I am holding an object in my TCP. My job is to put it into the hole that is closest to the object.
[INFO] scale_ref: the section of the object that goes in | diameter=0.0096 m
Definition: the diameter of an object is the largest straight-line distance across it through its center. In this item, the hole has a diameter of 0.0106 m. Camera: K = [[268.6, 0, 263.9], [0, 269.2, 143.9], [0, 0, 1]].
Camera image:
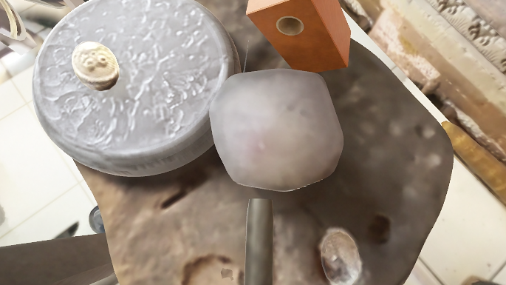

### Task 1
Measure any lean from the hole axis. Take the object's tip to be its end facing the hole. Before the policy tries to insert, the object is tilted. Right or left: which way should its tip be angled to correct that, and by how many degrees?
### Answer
Right, 8 degrees
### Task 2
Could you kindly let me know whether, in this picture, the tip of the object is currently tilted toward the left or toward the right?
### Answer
The tip is tilted toward the left.
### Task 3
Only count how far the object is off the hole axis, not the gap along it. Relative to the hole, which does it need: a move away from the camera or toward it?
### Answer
away
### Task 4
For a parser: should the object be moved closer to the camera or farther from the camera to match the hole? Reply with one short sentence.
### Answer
It should be moved farther from the camera.
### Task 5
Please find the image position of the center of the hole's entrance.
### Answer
(289, 26)
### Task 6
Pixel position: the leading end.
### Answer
(260, 199)
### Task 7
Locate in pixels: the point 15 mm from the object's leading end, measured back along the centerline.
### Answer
(259, 242)
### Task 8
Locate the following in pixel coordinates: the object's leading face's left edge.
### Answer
(248, 199)
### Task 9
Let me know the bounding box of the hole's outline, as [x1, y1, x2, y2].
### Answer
[277, 17, 301, 34]
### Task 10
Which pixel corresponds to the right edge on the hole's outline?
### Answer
(301, 28)
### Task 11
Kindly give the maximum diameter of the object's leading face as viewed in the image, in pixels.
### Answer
24 px
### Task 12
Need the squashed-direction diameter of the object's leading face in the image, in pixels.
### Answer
1 px
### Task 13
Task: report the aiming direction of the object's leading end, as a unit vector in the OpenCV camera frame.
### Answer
[0.02, -0.97, 0.26]
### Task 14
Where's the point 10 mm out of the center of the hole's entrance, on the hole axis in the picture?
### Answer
(286, 45)
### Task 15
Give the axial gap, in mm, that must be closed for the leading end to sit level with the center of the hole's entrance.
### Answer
76.8 mm
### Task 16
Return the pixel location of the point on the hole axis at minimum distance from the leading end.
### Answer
(261, 199)
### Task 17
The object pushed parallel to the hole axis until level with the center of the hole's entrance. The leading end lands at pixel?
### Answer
(289, 23)
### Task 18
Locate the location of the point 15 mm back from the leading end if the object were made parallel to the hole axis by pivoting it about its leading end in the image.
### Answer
(253, 242)
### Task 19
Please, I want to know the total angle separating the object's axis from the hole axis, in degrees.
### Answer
8°
